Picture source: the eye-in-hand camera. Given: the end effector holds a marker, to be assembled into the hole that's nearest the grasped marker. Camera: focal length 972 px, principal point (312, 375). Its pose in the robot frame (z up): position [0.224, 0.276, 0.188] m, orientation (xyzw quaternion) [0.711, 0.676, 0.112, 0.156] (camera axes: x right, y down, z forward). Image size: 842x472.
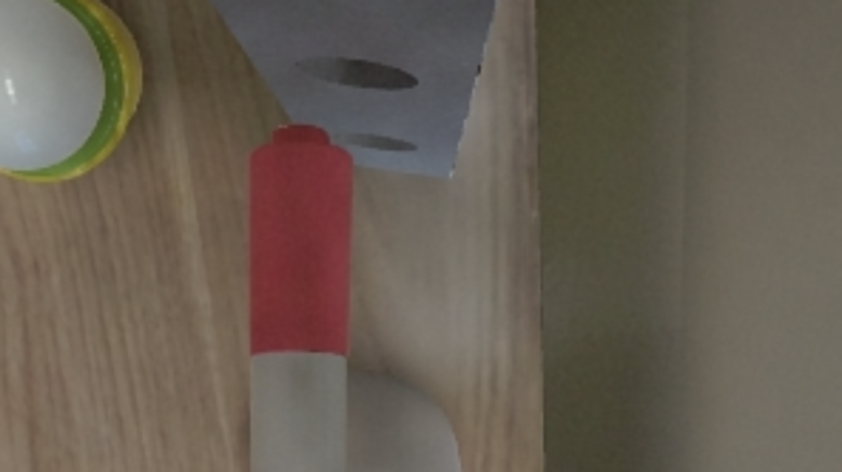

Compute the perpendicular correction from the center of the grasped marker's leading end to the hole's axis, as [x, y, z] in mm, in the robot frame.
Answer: [1.7, 8.0, -0.1]
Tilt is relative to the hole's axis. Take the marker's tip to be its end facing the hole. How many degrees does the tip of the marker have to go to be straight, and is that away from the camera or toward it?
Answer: 11.4°, toward the camera
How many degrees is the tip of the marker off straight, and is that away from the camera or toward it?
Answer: 11.4°, away from the camera
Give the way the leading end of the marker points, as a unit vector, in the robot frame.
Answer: [-0.88, 0.03, -0.47]
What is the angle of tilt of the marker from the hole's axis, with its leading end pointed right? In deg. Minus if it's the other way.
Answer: -8.1
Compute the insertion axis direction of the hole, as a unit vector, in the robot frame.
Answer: [-0.94, 0.19, -0.29]
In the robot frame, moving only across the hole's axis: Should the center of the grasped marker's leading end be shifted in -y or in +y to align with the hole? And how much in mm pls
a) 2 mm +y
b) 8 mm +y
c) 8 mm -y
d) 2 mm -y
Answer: b
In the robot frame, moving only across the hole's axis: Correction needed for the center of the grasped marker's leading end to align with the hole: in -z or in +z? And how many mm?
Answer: Unclear from this view: somewhere between 4 mm -z and 6 mm +z. I'd look again from closer, or from another side.
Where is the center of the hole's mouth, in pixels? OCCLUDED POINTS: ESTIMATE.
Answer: (357, 74)
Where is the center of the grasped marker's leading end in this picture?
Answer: (300, 133)
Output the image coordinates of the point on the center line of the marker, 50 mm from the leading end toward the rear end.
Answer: (298, 427)
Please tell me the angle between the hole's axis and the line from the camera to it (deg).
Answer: 77.7 degrees
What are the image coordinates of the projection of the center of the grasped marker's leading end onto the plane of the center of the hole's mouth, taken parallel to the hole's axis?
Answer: (309, 67)
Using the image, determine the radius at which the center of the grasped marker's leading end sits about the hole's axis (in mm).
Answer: 8 mm
